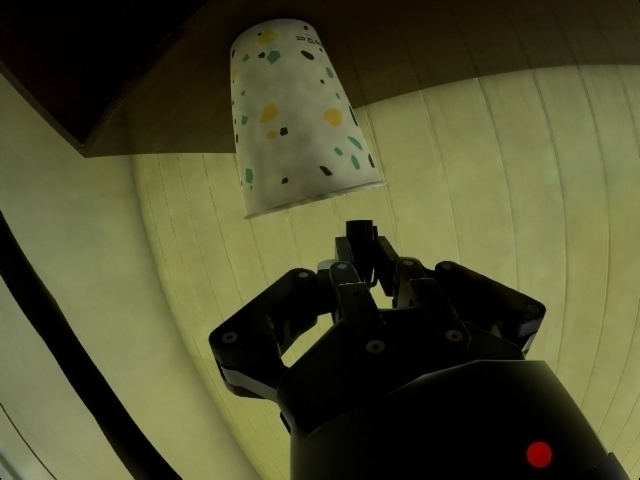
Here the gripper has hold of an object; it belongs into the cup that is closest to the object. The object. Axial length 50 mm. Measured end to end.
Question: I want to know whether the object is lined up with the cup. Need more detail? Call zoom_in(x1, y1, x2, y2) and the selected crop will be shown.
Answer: zoom_in(270, 50, 620, 400)
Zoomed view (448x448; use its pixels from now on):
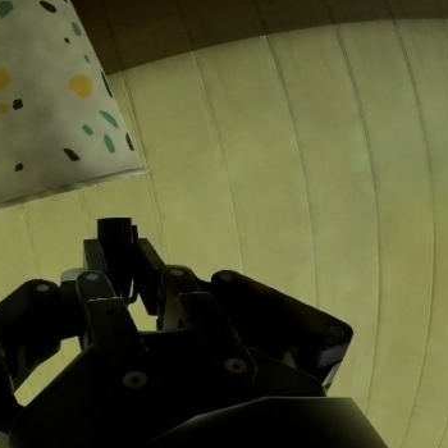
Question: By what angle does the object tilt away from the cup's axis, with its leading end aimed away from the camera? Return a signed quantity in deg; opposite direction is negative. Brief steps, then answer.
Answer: If it were straight, the object would be seen about 96° from end-on
It's seen about 92° from end-on
Its rear end leans 96 - 92 = 4° nearer to the camera, so its leading end points further from the camera
=> 4
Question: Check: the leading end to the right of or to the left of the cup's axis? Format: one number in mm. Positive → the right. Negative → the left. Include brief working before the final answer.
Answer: Leading end at (114, 218), cup at (56, 193)
Gap along the axis ≈ 18.0 mm
Pushed straight in, it lands at (105, 182)
Its miss has a component of 51.1 px to the right
Scale that way ≈ 2.1 px/mm
Offset = 51.1 / 2.1 = 24.3 mm
=> 24.3
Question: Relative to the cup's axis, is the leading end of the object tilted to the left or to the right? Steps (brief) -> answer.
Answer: Leading end at (114, 218)
30 mm back along its center line: (115, 278)
If it were straight, that would be at (126, 276)
The difference has a component of 11.5 px to the left
At about 2.0 px/mm, that's 11.5 / 2.0 = 5.8 mm
Its rear end leans asin(5.8 / 30) = 11° that way, so its leading end points to the right
=> right
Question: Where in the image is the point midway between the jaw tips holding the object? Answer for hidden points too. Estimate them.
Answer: (115, 258)
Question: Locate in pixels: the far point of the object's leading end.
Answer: (112, 217)
